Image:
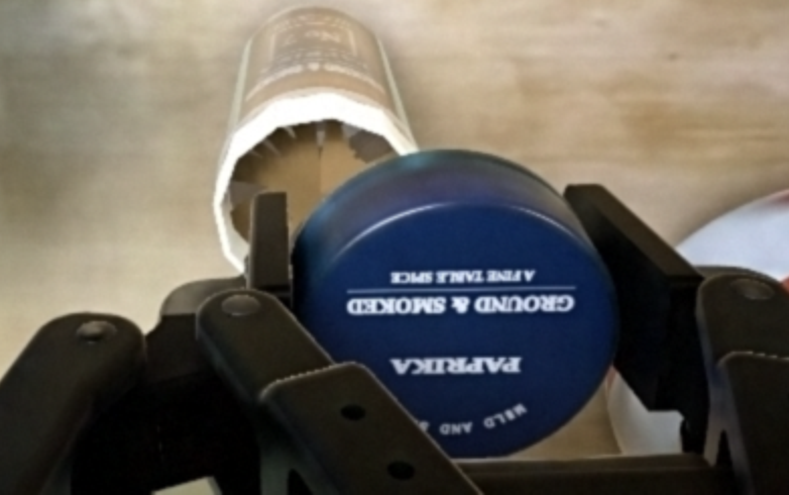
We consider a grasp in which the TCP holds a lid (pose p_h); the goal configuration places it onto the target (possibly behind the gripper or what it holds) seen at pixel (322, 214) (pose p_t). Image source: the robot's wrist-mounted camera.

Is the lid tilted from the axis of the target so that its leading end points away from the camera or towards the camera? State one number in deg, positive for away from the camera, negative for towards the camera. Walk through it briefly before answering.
If it were straight, the lid would be seen about 31° from end-on
It's seen about 36° from end-on
Its tail end leans 36 - 31 = 5° away from the camera, so its leading end points towards the camera
Final answer: -5
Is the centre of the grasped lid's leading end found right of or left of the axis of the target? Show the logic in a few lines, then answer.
Leading end at [436, 285], target at [322, 214]
Gap along the axis ≈ 34.9 mm
Pushed straight on, it lands at [410, 200]
Its miss has a component of 89.4 px right
Scale that way ≈ 4.82 px/mm
Offset = 89.4 / 4.82 = 18.5 mm
Final answer: Right
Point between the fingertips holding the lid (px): [422, 229]
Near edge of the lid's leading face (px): [414, 151]
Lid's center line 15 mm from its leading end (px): [455, 339]
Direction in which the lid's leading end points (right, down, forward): [0.02, -0.37, 0.93]
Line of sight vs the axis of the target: 25°
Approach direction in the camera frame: [0.06, -0.30, 0.95]
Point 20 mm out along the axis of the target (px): [325, 259]
